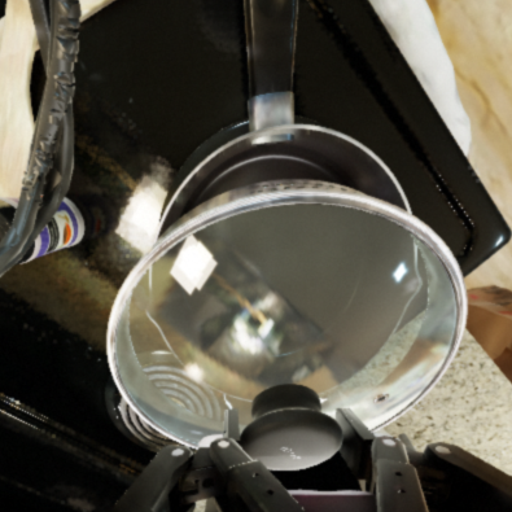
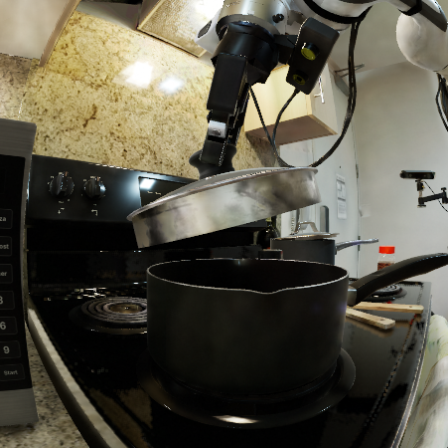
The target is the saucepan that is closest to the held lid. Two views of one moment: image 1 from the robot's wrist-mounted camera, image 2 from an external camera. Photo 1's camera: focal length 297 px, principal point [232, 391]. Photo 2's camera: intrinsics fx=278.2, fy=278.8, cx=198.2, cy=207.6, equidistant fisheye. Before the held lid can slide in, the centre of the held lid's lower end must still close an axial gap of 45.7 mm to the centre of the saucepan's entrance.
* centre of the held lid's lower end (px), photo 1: [273, 346]
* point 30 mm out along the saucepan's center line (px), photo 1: [282, 311]
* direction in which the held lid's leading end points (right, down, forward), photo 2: [0.24, 0.97, -0.07]
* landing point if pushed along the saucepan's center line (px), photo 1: [268, 322]
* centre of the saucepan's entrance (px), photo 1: [278, 297]
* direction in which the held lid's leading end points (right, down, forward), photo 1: [-0.01, -0.76, 0.65]
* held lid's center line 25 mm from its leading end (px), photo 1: [277, 372]
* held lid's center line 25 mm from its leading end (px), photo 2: [224, 202]

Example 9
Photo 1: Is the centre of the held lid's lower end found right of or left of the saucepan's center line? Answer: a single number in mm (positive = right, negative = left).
-13

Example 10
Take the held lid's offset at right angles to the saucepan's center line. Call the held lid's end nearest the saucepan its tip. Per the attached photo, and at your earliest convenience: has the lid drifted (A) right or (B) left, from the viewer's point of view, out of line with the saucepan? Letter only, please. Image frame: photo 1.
B

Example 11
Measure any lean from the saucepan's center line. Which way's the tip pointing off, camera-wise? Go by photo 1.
Toward the camera.
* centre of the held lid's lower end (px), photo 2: [230, 225]

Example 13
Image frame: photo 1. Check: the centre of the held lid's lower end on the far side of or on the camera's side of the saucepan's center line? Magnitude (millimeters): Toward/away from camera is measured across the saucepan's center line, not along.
17 mm to the far side

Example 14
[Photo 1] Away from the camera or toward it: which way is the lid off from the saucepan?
away
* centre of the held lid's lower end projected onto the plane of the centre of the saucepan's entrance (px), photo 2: [229, 268]
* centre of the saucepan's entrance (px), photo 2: [248, 270]
